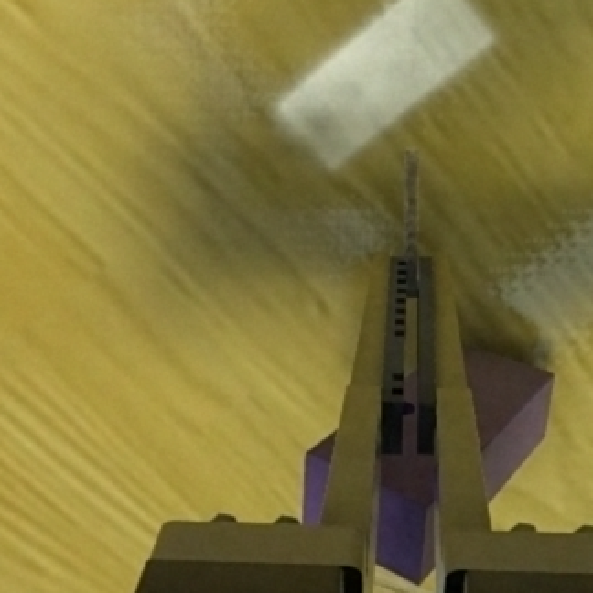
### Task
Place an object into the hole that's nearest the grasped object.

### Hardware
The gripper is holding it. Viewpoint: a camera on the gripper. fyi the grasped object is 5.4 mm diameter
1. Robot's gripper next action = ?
Swing the object's tail end 4° to the right and 7° further from the camera, pivoting on its leading end. Shift the object 3.5 mm nearer to the camera. Then push it straight in.
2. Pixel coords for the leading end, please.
(410, 295)
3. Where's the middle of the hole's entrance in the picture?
(402, 408)
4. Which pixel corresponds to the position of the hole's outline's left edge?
(389, 406)
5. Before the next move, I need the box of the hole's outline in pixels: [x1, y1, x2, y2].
[389, 401, 415, 415]
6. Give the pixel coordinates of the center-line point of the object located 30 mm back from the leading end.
(411, 175)
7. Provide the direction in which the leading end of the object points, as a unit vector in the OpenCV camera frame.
[0.01, 0.90, 0.43]
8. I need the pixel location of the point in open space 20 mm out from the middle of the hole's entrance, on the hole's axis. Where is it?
(408, 332)
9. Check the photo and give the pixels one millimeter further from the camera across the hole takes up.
2.2
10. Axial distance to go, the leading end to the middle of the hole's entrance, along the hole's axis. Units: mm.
28.0 mm
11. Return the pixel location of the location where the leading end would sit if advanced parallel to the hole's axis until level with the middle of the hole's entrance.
(401, 400)
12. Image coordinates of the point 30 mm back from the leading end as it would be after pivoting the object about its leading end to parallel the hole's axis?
(420, 170)
